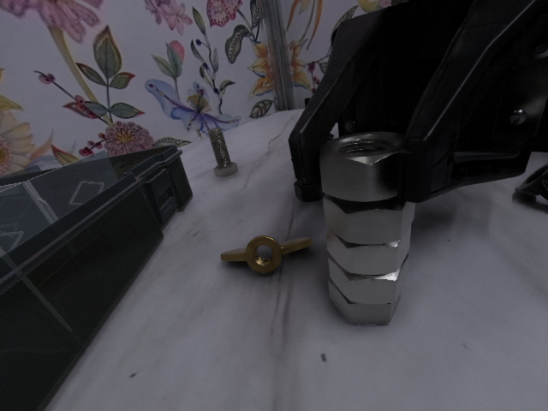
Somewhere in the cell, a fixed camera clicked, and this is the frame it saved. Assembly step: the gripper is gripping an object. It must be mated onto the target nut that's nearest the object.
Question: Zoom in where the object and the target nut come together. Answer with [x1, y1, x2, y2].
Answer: [260, 90, 440, 270]
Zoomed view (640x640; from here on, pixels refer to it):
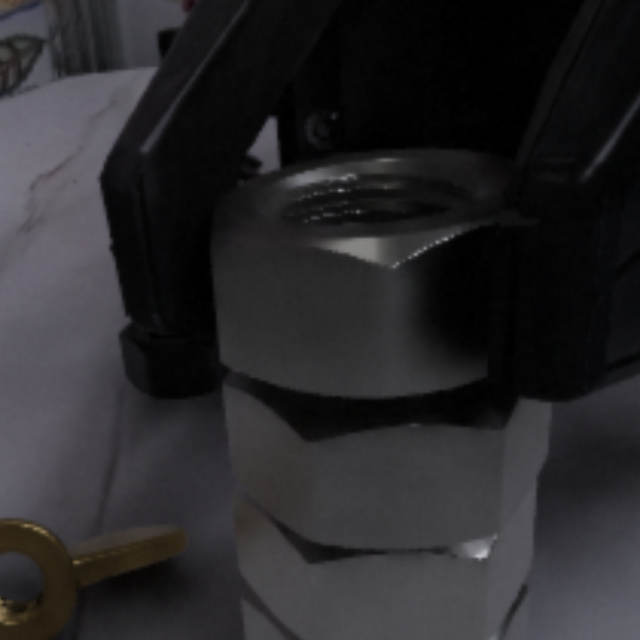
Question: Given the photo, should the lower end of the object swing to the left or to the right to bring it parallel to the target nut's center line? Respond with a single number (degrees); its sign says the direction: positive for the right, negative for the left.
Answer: 1.1
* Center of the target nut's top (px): [381, 355]
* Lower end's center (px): [369, 333]
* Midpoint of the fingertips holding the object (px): [317, 269]
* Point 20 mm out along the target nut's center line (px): [376, 111]
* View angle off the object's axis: 65.1°
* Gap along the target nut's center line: 3 mm
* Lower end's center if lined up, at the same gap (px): [380, 325]
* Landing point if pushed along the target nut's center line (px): [370, 362]
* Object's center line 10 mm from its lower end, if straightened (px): [366, 214]
